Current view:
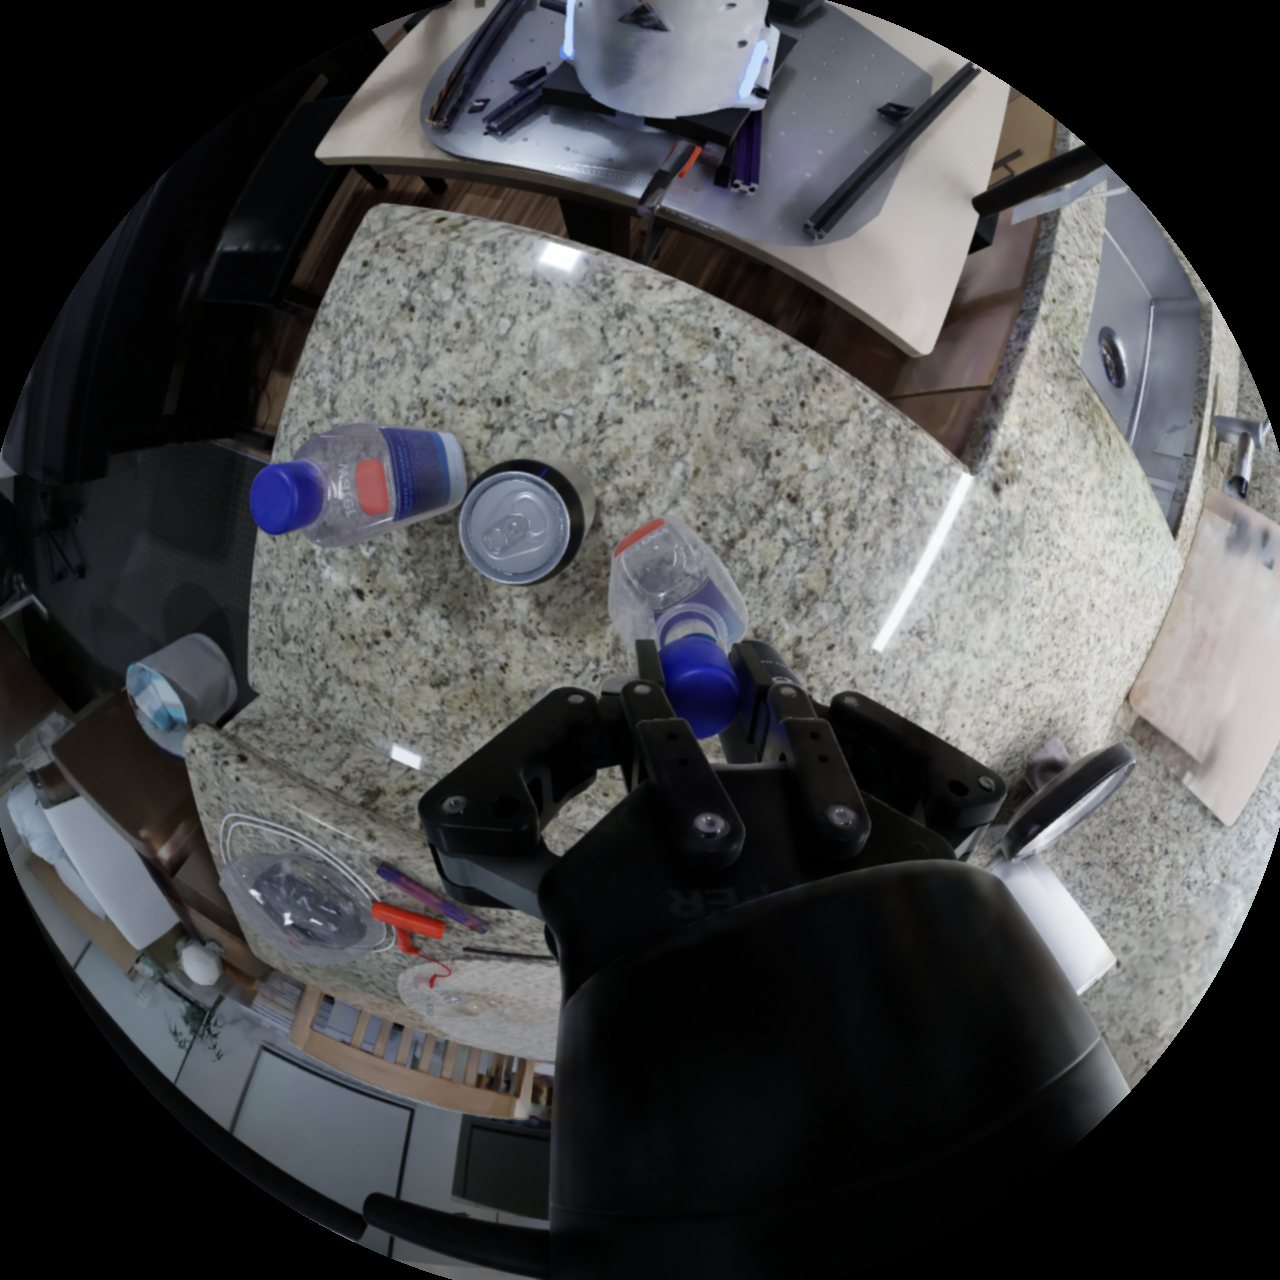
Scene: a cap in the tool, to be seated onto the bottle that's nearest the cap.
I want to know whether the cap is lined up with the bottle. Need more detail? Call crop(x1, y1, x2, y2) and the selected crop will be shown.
crop(620, 610, 750, 740)
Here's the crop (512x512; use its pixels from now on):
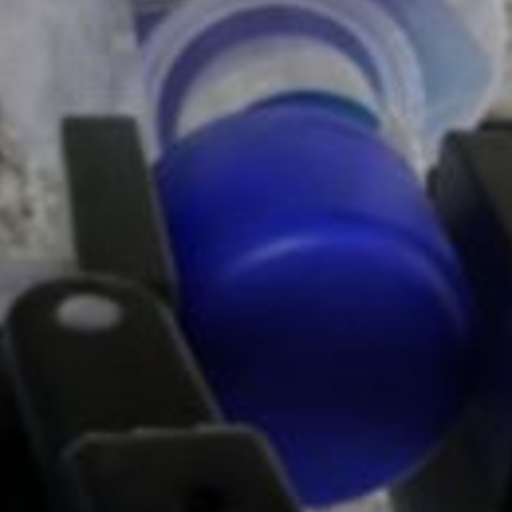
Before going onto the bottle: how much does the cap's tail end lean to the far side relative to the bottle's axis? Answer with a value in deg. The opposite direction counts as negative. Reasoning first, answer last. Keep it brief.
If it were straight, the cap would be seen about 28° from end-on
It's seen about 30° from end-on
Its tail end leans 30 - 28 = 2° to the far side, so its leading end points to the near side
=> +2
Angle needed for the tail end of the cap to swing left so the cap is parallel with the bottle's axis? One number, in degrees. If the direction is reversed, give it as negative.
+1
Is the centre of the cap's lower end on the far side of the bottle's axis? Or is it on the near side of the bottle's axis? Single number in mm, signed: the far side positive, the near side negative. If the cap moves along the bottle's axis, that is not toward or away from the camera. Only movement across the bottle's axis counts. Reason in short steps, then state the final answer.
Leading end at (274, 250), bottle at (300, 193)
Gap along the axis ≈ 5.9 mm
Pushed straight on, it lands at (266, 223)
Its miss has a component of 17.3 px to the far side
Scale that way ≈ 9.14 px/mm
Offset = 17.3 / 9.14 = 1.9 mm
=> +1.9
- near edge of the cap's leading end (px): (227, 112)
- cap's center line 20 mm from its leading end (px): (311, 361)
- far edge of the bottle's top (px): (334, 301)
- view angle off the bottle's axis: 26°
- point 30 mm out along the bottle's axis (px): (353, 345)
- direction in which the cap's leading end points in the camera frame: [-0.06, -0.41, 0.91]
